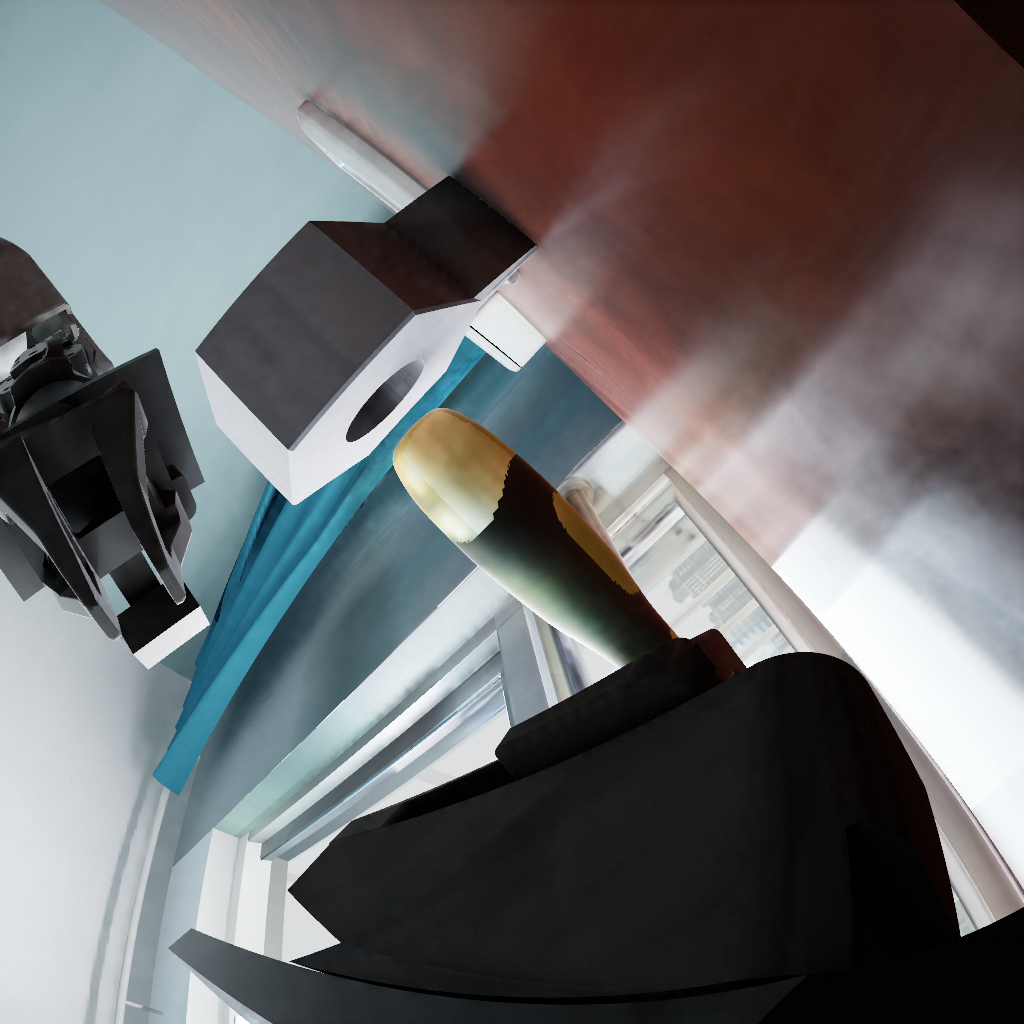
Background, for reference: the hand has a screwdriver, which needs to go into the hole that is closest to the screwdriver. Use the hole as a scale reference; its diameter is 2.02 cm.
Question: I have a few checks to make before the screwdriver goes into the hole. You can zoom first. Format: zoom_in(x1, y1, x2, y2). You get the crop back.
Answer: zoom_in(200, 260, 680, 740)
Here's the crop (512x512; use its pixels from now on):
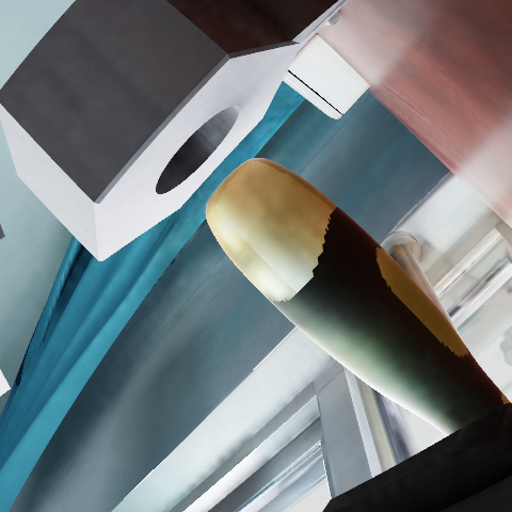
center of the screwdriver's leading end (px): (225, 179)
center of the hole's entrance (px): (197, 150)
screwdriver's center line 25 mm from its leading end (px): (328, 275)
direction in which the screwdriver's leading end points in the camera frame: [-0.73, -0.68, -0.10]
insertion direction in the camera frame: [-0.73, -0.68, -0.09]
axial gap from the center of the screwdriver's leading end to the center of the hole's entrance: 6.3 mm
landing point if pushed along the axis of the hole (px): (199, 155)
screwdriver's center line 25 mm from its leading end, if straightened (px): (328, 276)

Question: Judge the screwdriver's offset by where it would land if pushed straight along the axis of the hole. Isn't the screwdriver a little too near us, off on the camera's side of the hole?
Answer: No

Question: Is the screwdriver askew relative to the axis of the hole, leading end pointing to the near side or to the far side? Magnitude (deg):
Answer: 1° to the near side

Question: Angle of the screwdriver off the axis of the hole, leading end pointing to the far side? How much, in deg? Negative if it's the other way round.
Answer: -1

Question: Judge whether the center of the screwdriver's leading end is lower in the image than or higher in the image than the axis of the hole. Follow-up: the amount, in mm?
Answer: 0.4 mm lower
